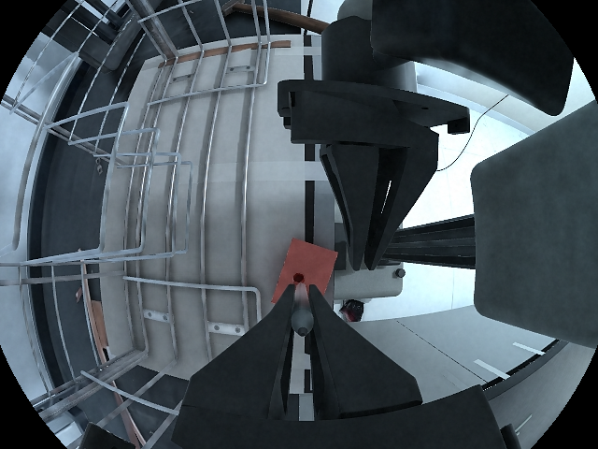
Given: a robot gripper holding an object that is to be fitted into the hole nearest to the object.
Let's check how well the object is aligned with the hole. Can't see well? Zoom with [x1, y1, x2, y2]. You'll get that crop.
[260, 240, 360, 340]
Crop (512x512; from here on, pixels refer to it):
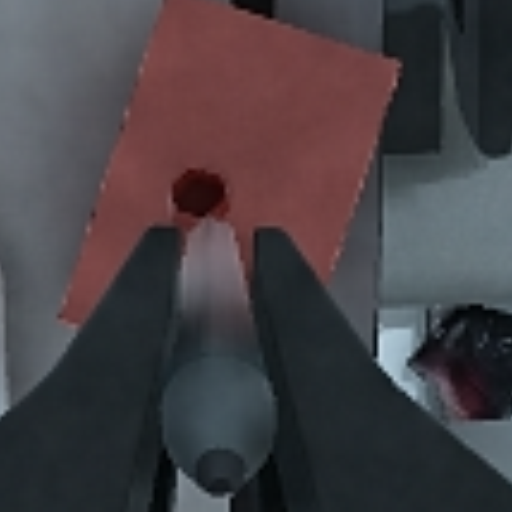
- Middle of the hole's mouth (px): (197,200)
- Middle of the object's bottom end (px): (212,243)
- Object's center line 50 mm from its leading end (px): (213,284)
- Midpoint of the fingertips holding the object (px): (215,272)
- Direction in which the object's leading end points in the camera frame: [0.01, 0.17, 0.98]

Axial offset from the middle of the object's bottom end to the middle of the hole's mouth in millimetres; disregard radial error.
Unclear from nearly end-on: roughly 6 to 28 mm. A side view would help.
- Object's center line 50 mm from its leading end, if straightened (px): (219,311)

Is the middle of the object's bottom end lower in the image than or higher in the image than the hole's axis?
Lower

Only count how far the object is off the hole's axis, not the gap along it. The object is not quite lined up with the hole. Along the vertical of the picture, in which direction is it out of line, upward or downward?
Downward

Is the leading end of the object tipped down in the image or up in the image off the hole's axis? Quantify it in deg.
Down, 4°

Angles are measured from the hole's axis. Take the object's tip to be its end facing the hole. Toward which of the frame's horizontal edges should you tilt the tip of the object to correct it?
Toward the top edge
